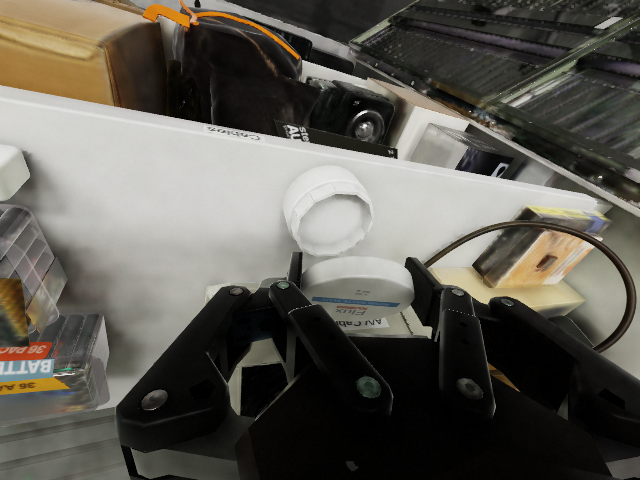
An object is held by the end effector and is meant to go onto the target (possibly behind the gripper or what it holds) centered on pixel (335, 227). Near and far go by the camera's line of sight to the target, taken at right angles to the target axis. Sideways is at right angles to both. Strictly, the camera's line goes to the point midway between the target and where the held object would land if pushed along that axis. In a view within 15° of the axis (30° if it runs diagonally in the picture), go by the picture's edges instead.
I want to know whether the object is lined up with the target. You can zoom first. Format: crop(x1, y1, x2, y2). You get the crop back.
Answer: crop(190, 110, 440, 360)
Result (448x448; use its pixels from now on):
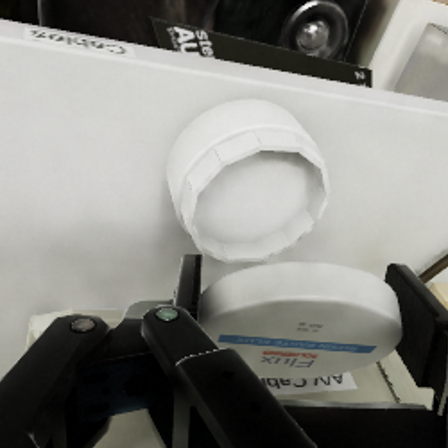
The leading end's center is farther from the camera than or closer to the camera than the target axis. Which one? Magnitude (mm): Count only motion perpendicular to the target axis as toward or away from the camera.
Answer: 4.6 mm farther
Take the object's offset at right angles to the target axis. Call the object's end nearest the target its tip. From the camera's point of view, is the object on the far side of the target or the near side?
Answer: The far side
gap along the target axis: 43.1 mm
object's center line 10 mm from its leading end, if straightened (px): (305, 335)
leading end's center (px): (293, 309)
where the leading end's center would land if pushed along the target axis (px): (252, 223)
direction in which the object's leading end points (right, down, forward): [0.01, -0.82, 0.57]
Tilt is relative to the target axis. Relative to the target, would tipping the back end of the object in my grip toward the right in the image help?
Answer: Yes
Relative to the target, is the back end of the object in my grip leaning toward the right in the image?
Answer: No
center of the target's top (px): (260, 209)
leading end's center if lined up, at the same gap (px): (304, 295)
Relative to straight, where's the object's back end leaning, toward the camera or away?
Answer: It's leaning away from the camera.
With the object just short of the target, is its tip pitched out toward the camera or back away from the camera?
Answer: Out toward the camera
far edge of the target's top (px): (281, 253)
